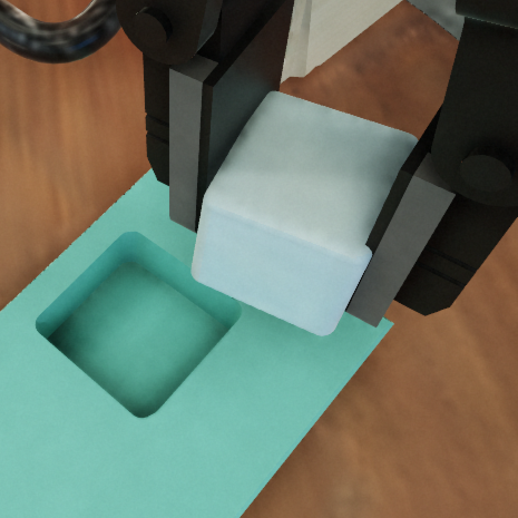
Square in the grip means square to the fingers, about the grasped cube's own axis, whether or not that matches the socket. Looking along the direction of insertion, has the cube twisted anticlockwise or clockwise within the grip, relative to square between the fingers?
anticlockwise
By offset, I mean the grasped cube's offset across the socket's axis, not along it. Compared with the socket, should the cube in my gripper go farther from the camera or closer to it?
It should go closer to the camera.
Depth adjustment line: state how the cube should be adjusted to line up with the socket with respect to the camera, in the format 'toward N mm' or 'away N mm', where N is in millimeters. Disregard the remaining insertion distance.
toward 8.4 mm
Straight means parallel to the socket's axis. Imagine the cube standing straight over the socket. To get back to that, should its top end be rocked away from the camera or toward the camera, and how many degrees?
Toward the camera, 3 degrees.
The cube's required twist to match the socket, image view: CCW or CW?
CW
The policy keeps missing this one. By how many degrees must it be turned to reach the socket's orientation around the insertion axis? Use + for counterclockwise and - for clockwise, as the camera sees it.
-12°
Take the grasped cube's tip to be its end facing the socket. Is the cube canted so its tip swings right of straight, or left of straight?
Right
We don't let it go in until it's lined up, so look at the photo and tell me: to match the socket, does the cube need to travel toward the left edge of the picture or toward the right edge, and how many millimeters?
Toward the left edge, 22.9 mm
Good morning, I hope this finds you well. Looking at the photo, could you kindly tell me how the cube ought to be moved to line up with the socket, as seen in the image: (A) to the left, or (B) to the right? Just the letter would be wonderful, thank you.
A
